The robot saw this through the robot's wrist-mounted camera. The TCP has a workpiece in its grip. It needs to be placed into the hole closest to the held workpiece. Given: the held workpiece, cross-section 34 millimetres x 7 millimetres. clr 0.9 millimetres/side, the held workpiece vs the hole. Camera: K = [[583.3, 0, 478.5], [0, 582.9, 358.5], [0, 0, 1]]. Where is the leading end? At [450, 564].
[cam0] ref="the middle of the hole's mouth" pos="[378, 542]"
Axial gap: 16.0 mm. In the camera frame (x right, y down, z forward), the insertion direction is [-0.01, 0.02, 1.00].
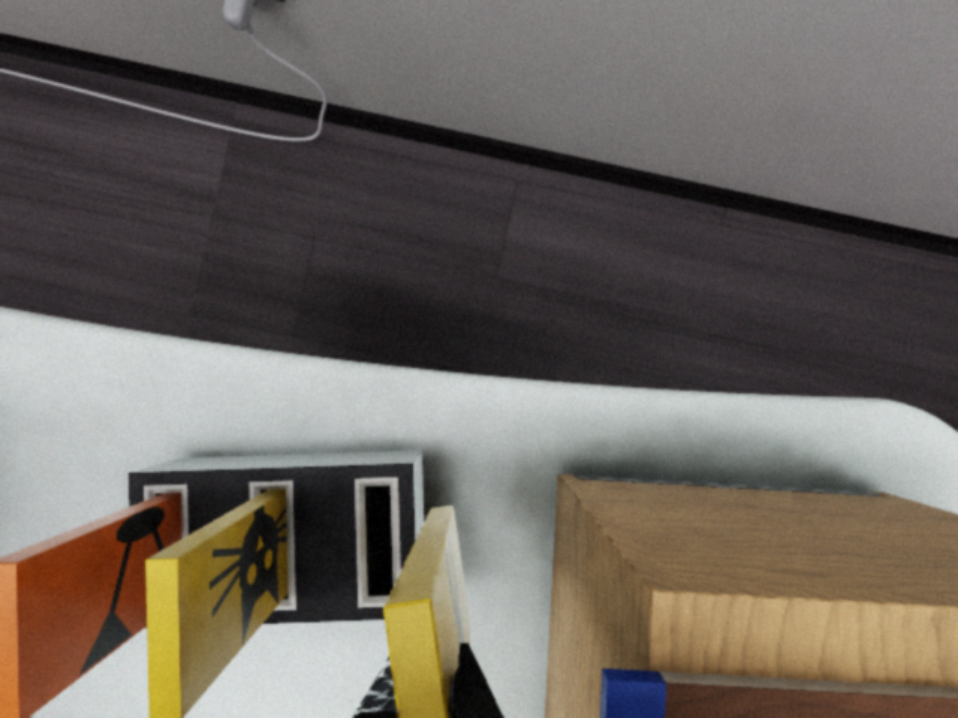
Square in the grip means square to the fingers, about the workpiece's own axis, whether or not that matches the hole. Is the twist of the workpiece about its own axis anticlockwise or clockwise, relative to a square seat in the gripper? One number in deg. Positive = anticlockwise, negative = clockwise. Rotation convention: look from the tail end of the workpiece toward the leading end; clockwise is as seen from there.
7
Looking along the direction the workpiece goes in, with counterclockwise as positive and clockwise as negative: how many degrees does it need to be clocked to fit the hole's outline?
-7°
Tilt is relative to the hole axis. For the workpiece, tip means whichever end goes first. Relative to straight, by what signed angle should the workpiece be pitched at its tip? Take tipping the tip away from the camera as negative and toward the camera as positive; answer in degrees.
+5°
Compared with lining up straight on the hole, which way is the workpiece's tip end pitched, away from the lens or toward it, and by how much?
Away from the lens, 5°
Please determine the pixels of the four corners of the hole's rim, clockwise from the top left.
[360, 484], [392, 483], [396, 600], [363, 601]
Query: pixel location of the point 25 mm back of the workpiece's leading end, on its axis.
[446, 588]
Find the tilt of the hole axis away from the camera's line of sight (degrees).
19
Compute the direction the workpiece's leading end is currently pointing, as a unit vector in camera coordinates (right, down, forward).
[-0.01, 0.10, 0.99]
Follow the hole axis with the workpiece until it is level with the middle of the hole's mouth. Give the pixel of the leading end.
[452, 548]
